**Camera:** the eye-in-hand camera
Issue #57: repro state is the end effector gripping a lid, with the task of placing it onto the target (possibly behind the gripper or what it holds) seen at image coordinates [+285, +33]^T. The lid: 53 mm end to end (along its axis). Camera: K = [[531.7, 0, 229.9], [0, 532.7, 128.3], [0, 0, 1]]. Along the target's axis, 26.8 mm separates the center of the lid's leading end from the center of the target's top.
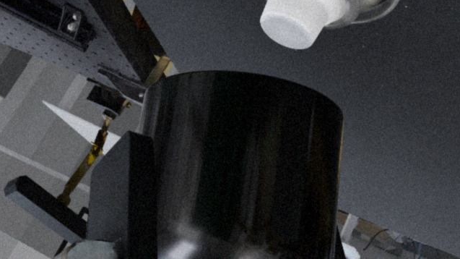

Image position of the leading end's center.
(243, 113)
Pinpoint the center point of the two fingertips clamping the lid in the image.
(217, 171)
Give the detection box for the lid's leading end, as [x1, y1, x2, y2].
[144, 69, 343, 144]
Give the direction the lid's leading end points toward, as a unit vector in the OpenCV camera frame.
[0.12, -0.94, 0.32]
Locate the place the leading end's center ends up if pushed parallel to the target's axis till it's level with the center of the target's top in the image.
(284, 32)
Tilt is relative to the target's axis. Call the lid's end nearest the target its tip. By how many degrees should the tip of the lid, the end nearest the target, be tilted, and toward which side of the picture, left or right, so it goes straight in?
19° to the right
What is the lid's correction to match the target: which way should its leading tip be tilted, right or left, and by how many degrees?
Right, 19 degrees
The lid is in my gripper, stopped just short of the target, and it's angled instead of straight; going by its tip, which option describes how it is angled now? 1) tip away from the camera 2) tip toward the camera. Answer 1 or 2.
1
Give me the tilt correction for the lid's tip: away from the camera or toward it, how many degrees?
Toward the camera, 3°
